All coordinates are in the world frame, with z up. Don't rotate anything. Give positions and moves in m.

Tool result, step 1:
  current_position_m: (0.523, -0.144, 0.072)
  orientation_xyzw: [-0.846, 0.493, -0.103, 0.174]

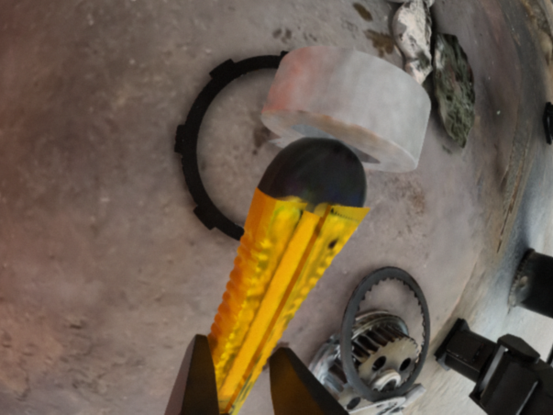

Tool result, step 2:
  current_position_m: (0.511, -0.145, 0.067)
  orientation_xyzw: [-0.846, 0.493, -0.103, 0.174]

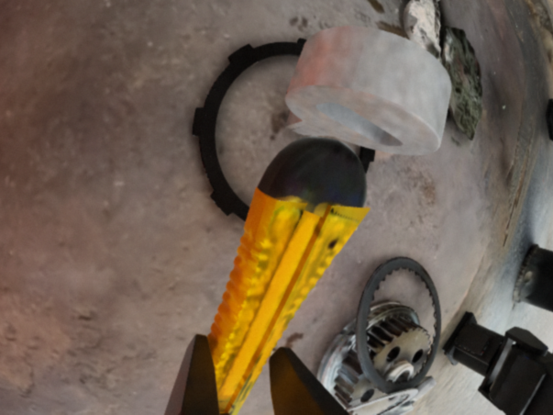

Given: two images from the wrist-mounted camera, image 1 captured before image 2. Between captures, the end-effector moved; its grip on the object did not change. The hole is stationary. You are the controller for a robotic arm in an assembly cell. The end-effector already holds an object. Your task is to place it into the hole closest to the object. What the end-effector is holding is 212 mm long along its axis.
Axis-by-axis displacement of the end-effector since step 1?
(-0.012, -0.001, -0.005)
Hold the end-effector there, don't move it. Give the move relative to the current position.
(0.000, 0.000, 0.000)
